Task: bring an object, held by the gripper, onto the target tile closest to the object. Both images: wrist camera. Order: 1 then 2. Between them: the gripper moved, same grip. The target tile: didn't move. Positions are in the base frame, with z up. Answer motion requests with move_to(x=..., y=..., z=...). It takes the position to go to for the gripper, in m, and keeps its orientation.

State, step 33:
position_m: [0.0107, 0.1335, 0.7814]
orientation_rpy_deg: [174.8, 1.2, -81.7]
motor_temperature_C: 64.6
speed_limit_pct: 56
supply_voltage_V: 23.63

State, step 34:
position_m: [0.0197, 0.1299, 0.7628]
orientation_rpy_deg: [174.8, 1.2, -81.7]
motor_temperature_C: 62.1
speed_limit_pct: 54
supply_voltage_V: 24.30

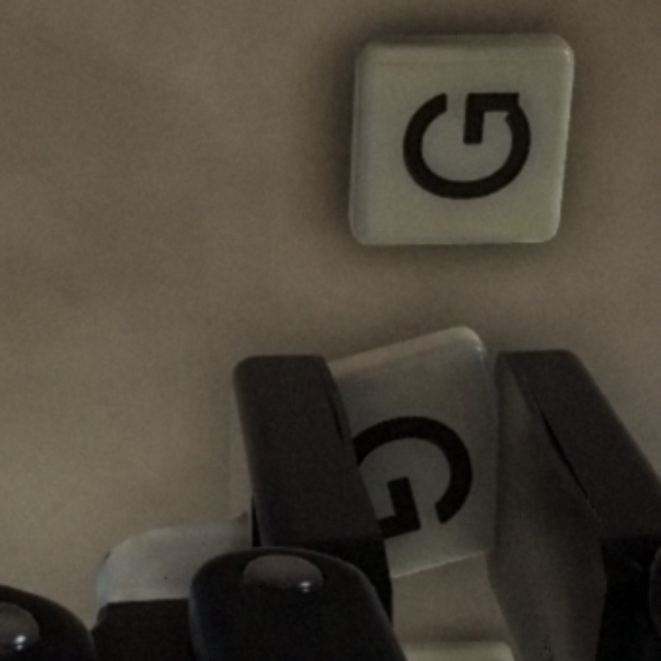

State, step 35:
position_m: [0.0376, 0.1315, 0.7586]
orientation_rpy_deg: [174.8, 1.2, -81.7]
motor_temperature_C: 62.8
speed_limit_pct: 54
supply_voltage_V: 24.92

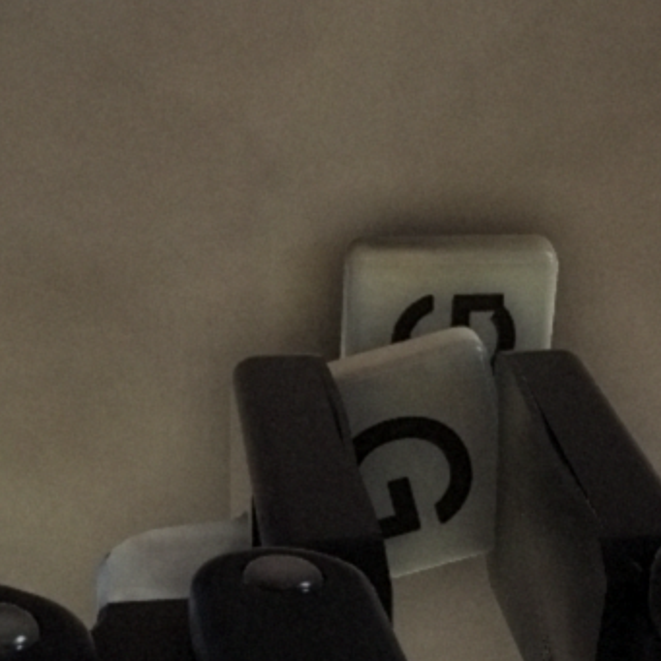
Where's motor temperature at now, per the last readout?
62.8 C

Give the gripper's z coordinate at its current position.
0.7586

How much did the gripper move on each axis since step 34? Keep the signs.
[0.0179, 0.0016, -0.0042]
